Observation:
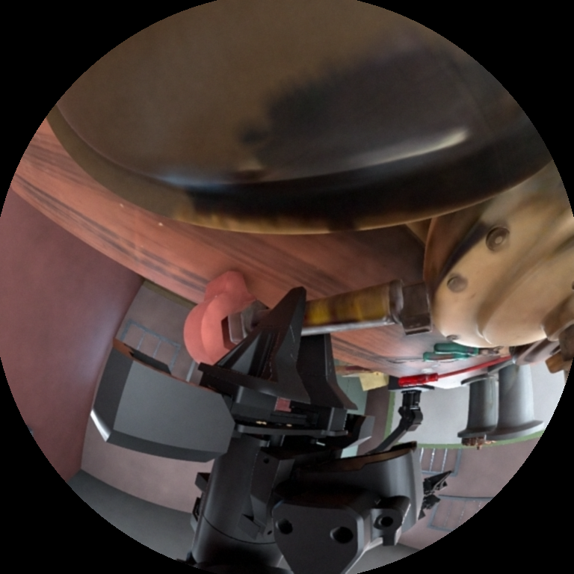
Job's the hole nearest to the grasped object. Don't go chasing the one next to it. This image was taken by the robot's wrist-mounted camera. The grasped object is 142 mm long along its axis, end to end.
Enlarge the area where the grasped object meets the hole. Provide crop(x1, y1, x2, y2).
crop(220, 170, 520, 470)
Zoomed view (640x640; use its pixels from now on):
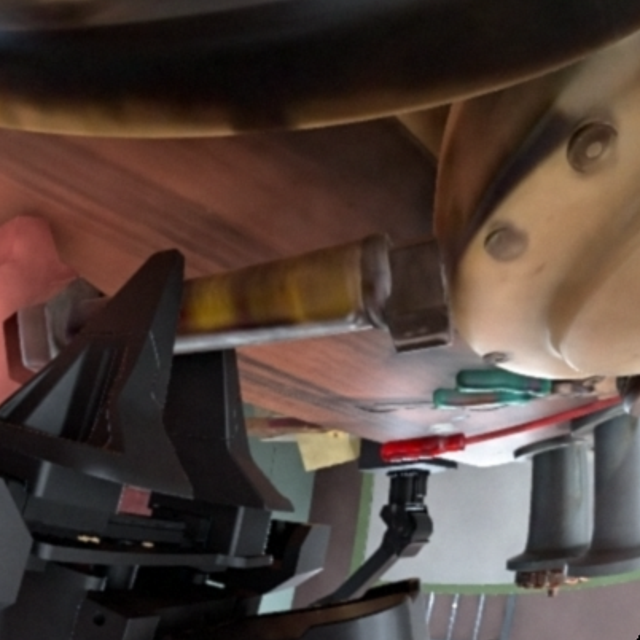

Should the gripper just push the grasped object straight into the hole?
No. Tilt the grasped object's rear end 4° toward the camera, pivoting on its leading end. Move the grasped object 4 mm down in the image and 3 mm toward the camera. Then push it straight in.

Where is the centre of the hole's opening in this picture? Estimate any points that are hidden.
[46, 346]

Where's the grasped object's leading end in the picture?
[56, 335]

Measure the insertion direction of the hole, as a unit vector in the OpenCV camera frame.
[-0.71, 0.23, 0.66]

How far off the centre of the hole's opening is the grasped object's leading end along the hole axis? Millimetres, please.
4 mm

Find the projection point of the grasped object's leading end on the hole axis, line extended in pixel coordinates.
[52, 345]

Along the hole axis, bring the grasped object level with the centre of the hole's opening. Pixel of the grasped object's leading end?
[50, 335]

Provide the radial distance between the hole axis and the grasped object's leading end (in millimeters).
5 mm

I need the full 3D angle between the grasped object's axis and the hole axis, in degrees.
4°
